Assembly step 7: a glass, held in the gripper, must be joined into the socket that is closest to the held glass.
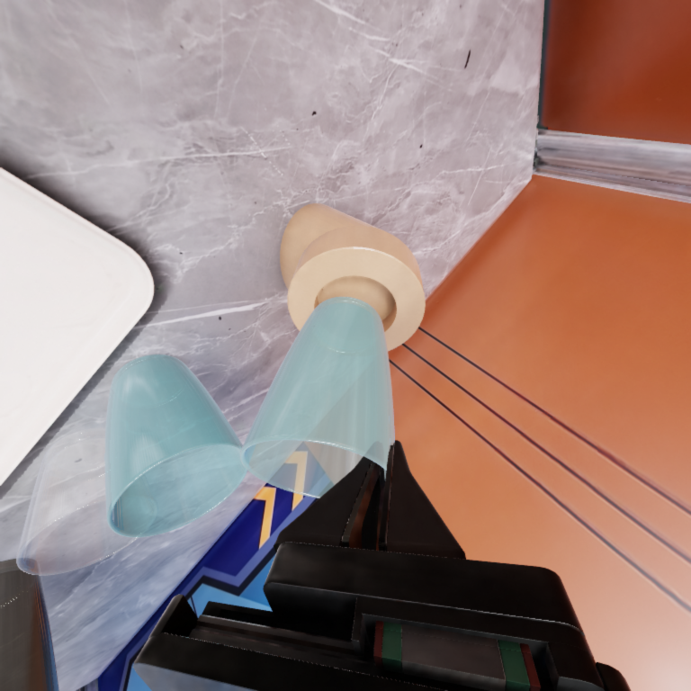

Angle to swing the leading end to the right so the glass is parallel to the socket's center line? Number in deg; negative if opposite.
-3

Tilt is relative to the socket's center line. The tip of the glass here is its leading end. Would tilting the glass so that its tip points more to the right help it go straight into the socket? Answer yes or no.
no

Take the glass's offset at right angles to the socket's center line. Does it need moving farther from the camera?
No.

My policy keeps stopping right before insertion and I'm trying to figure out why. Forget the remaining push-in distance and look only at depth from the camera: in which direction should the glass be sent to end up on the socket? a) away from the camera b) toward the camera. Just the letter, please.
b
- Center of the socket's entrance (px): (355, 311)
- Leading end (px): (346, 325)
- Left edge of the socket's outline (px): (314, 307)
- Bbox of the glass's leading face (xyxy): [311, 295, 382, 349]
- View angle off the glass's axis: 43°
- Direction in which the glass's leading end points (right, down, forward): [0.14, -0.72, 0.68]
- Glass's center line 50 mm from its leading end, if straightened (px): (340, 375)
